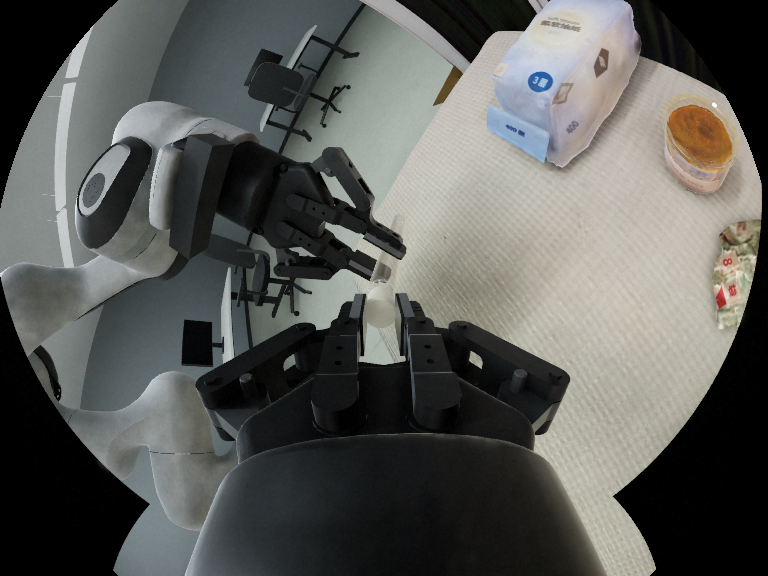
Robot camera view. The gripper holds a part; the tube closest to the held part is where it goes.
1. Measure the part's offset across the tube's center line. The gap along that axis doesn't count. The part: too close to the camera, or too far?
Too far
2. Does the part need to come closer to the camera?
Yes.
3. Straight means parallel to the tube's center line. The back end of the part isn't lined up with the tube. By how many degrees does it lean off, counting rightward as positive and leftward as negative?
+5°
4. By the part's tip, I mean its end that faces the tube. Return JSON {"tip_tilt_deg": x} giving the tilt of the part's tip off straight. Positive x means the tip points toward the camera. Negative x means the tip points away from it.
{"tip_tilt_deg": -13}
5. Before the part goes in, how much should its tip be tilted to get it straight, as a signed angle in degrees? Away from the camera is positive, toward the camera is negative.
-13°
